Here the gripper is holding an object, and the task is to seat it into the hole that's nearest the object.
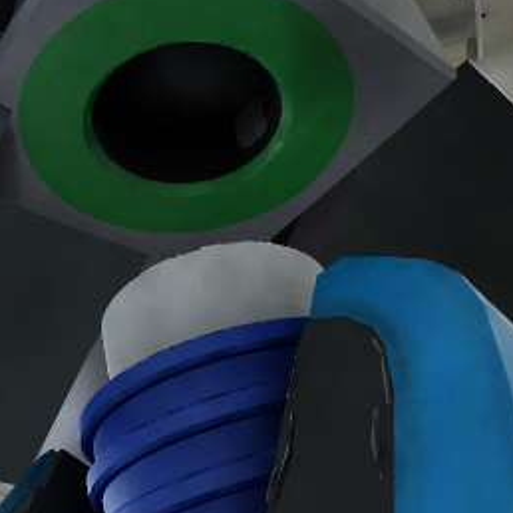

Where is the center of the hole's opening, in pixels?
(187, 125)
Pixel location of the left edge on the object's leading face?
(103, 335)
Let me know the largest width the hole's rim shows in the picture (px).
201 px
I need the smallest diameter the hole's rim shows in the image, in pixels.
149 px
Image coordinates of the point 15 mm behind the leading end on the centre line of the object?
(242, 405)
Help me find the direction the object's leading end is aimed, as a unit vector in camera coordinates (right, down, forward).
[-0.28, -0.66, 0.70]
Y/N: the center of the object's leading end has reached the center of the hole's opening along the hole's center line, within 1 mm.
No
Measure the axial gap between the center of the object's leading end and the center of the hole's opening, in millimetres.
35.8 mm
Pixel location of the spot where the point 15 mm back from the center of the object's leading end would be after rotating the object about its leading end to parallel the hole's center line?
(232, 406)
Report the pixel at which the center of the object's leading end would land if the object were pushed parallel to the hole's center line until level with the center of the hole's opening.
(187, 134)
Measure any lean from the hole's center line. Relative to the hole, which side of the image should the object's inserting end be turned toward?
Right
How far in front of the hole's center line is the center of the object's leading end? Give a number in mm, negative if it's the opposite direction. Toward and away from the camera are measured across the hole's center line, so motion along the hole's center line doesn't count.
-2.0
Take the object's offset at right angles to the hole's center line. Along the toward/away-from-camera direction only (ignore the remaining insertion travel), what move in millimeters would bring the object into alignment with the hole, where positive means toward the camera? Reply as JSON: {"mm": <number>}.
{"mm": 2.0}
